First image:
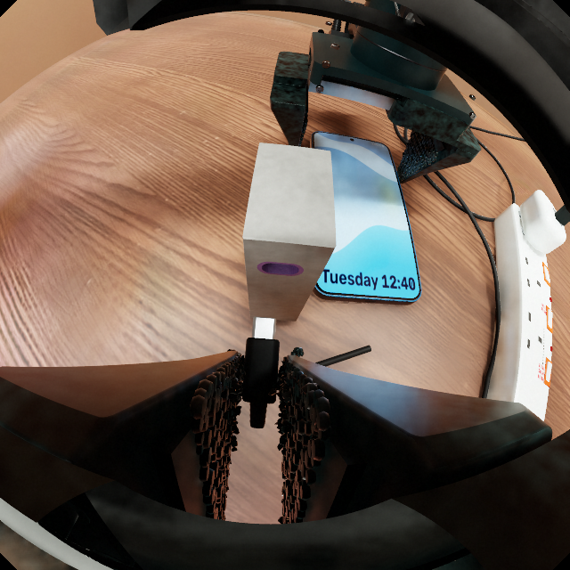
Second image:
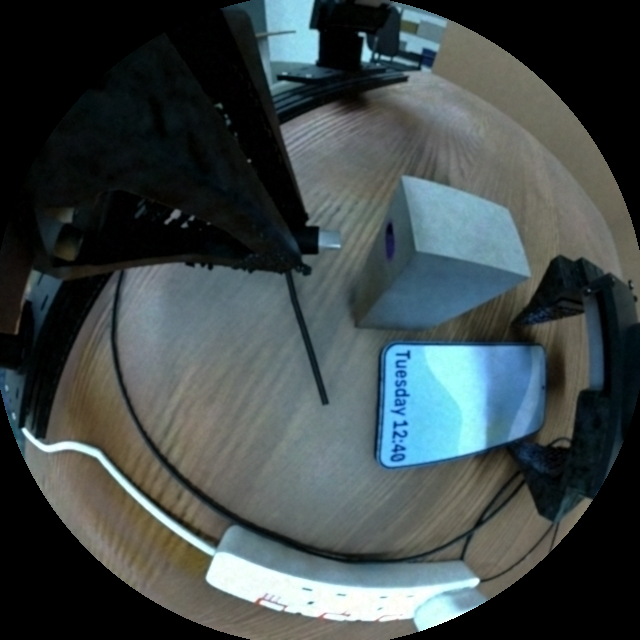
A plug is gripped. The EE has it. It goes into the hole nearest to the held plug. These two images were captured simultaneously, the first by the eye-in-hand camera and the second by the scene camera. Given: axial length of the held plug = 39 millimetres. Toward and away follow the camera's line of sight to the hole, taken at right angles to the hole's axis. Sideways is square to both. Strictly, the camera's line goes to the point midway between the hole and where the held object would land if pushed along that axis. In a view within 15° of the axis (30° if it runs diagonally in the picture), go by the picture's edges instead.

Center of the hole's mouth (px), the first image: [280, 269]
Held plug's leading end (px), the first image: [264, 317]
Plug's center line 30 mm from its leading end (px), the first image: [258, 402]
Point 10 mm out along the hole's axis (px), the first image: [278, 296]
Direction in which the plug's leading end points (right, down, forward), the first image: [0.06, -0.96, 0.29]
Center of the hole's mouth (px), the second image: [389, 240]
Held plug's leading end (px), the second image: [340, 240]
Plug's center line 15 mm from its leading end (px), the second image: [299, 240]
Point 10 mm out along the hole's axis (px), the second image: [359, 236]
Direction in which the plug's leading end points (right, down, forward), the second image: [1.00, 0.03, -0.08]
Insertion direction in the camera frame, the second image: [1.00, 0.06, 0.01]
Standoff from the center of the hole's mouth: 15 mm
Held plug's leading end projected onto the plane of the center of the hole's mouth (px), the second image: [381, 244]
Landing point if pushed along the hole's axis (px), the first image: [268, 278]
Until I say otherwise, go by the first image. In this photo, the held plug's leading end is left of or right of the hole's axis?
Left
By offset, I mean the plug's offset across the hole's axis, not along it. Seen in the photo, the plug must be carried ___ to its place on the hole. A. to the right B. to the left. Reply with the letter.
A
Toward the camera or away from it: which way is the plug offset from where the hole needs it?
Away
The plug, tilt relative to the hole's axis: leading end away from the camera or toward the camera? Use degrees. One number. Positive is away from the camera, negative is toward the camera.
-6
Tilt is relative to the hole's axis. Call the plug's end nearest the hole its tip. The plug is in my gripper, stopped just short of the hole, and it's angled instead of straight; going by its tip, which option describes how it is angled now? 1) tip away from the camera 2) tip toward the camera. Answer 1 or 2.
2
